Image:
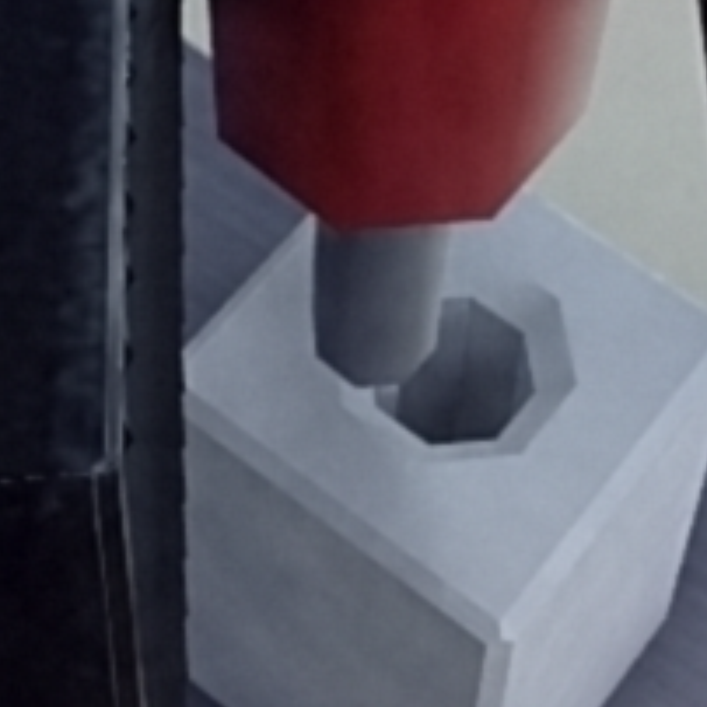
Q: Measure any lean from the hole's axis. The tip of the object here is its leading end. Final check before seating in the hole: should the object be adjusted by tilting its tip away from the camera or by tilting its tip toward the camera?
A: It should be adjusted by tilting its tip 8° toward the camera.

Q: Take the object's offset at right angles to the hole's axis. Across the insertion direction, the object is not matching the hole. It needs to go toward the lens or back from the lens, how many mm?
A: Back from the lens, 5.9 mm.

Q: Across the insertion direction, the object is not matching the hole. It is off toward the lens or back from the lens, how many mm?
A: Toward the lens, 5.9 mm.

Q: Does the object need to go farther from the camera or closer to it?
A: Farther from the camera, by 5.9 mm.

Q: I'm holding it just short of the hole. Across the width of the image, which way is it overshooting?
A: To the left.

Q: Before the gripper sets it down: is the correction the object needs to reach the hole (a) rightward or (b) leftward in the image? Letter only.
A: a

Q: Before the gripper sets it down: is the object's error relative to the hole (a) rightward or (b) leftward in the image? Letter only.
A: b
